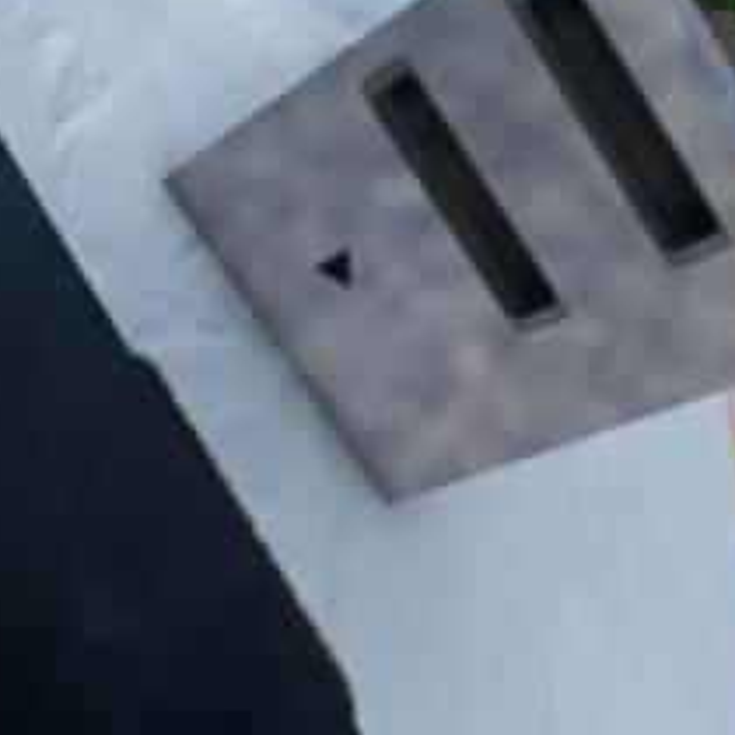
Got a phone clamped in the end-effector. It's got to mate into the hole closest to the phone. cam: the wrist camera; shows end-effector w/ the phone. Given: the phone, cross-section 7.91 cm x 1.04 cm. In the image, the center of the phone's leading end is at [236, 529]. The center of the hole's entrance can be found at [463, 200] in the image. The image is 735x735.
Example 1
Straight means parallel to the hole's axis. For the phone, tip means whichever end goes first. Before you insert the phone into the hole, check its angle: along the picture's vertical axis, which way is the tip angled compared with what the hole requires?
Down
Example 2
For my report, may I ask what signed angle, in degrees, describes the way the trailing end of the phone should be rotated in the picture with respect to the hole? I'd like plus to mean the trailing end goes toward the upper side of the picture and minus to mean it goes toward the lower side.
-11°
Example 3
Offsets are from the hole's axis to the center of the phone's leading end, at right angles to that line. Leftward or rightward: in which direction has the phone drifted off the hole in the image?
Leftward
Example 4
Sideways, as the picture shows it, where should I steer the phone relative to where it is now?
Further right
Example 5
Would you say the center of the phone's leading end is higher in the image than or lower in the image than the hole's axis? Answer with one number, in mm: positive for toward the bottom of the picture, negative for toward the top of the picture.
-0.2
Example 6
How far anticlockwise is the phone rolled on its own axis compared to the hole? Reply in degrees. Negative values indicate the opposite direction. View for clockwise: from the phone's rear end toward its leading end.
0
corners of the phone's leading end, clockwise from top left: [112, 370], [153, 347], [361, 688], [316, 702]
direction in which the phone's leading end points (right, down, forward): [0.40, -0.30, 0.87]
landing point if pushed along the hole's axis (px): [458, 199]
